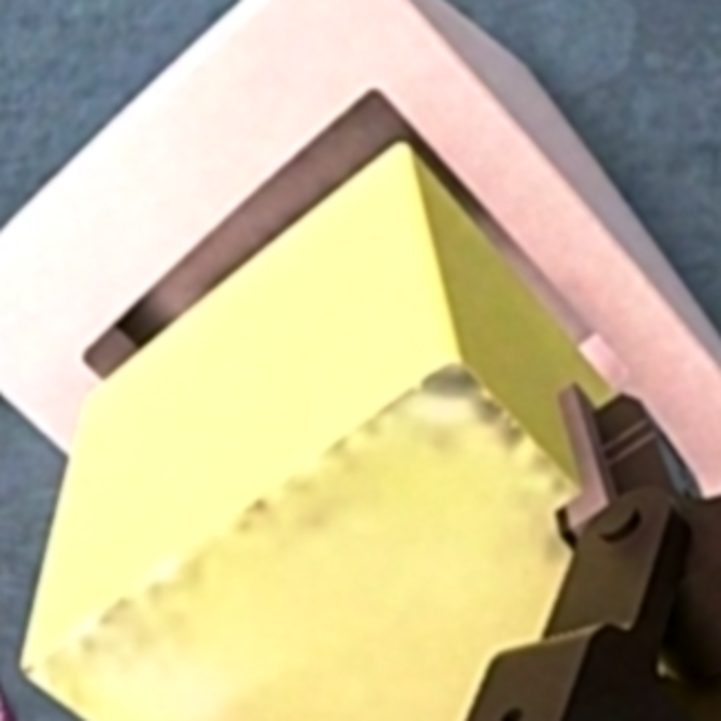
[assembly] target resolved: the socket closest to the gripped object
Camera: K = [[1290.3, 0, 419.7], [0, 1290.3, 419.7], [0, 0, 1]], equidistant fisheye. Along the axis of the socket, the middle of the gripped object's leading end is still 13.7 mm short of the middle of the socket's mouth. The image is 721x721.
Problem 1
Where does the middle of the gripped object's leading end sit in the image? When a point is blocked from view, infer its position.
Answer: [369, 412]
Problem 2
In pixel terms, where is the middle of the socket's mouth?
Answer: [357, 364]
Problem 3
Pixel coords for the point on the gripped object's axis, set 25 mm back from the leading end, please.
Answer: [378, 495]
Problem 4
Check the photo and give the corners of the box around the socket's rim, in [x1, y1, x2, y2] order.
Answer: [76, 83, 632, 604]
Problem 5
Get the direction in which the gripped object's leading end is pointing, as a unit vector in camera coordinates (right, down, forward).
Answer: [-0.09, -0.52, 0.85]
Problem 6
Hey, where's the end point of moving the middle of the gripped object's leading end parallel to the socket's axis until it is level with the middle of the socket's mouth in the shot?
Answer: [365, 381]
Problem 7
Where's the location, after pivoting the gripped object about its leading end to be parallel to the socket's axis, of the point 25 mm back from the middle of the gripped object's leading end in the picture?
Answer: [377, 478]
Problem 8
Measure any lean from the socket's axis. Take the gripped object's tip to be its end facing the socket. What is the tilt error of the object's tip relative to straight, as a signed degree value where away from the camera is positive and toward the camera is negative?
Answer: -7°
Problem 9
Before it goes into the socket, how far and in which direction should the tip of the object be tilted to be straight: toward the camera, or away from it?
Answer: 7° away from the camera
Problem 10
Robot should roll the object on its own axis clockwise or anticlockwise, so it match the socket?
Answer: anticlockwise
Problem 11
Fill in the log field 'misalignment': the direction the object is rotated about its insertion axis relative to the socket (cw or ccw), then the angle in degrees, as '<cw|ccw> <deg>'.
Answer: cw 2
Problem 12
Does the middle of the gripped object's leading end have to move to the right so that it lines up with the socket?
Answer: no
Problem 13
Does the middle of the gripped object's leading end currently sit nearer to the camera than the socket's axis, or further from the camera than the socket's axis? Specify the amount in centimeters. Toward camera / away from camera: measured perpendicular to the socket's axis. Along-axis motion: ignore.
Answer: 0.34 cm further
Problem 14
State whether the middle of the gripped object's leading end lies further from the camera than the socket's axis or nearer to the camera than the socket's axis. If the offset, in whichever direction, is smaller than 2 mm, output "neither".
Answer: further
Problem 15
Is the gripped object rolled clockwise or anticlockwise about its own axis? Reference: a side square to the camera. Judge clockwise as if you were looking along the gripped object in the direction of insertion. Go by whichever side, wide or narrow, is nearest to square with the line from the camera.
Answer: anticlockwise
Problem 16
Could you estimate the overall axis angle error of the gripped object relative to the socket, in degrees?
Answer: 7
